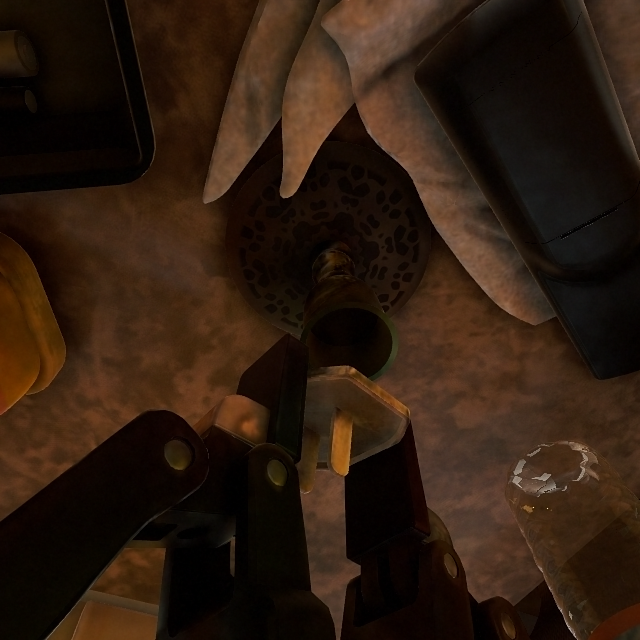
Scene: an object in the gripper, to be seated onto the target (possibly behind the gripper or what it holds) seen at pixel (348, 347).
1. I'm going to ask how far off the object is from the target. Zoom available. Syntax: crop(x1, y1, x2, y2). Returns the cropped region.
crop(160, 220, 460, 520)
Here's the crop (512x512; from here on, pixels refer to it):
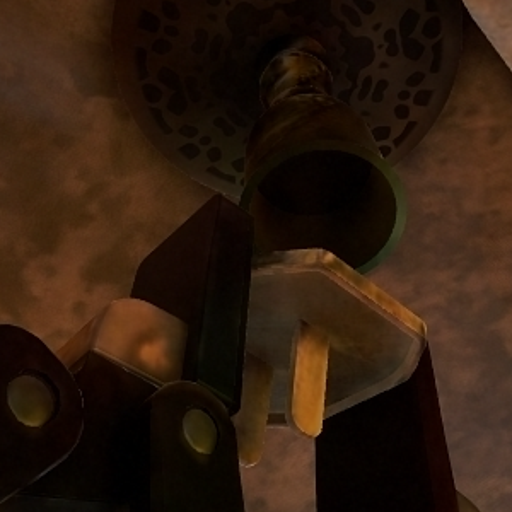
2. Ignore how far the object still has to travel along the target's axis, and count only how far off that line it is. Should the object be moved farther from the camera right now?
No
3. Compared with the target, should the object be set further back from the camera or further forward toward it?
Further forward
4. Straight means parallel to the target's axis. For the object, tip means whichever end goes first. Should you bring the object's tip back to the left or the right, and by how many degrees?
The left, 11°
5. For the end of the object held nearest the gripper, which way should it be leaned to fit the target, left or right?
right
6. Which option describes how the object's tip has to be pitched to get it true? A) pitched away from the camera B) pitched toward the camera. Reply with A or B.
A
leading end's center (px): [284, 338]
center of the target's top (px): [322, 216]
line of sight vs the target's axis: 32°
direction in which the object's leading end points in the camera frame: [0.11, -0.66, 0.75]
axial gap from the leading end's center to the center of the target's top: 18.8 mm
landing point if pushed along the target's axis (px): [278, 269]
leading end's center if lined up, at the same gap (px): [335, 281]
